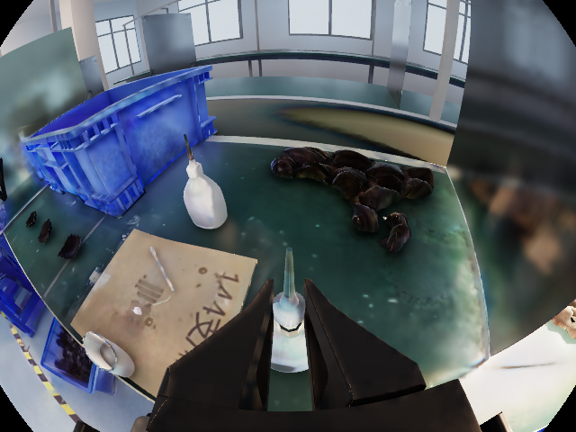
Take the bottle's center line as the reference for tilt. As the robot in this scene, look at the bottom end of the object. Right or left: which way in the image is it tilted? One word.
left
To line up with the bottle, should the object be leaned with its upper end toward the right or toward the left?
Its upper end should be leaned toward the left.
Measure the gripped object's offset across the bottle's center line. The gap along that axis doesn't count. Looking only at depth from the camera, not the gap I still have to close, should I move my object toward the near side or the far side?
Toward the near side.
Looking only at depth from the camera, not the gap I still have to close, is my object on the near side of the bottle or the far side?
It's on the far side.
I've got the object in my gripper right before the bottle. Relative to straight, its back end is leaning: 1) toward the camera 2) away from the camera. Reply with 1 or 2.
2
